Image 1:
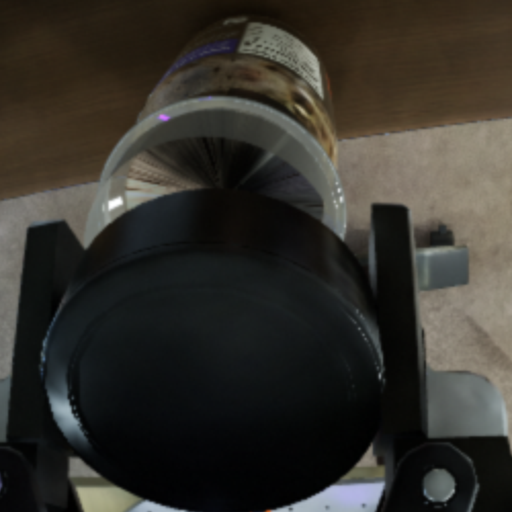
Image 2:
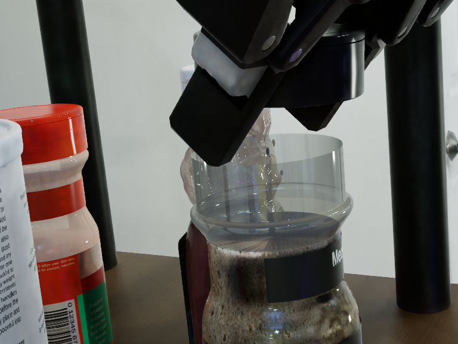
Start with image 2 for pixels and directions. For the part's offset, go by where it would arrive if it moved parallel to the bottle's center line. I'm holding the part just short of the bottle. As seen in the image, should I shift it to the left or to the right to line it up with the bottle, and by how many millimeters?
To the left, 5.3 mm

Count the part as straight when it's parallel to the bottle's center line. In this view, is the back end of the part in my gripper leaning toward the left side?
No

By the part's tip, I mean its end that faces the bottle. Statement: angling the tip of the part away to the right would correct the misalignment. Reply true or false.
true

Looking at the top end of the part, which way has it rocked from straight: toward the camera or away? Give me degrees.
Toward the camera, 2.2°
